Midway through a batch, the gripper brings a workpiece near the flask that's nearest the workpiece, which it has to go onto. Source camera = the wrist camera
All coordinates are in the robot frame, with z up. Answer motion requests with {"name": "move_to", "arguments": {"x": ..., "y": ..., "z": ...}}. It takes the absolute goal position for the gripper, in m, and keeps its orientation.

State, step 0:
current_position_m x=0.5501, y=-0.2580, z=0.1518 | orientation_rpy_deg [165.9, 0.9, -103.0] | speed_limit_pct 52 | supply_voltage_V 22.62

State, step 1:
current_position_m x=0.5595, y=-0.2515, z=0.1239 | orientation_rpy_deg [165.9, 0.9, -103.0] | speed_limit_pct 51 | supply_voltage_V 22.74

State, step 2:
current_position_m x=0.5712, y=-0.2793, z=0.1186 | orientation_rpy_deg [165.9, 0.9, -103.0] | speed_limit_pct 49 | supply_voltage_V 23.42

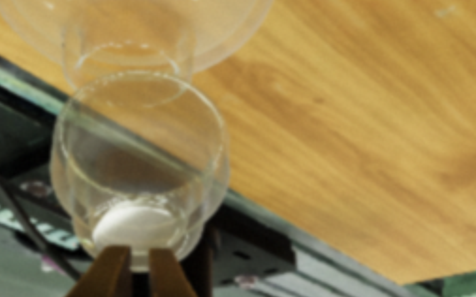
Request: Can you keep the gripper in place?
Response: {"name": "move_to", "arguments": {"x": 0.5712, "y": -0.2793, "z": 0.1186}}
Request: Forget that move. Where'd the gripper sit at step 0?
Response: x=0.5501, y=-0.2580, z=0.1518
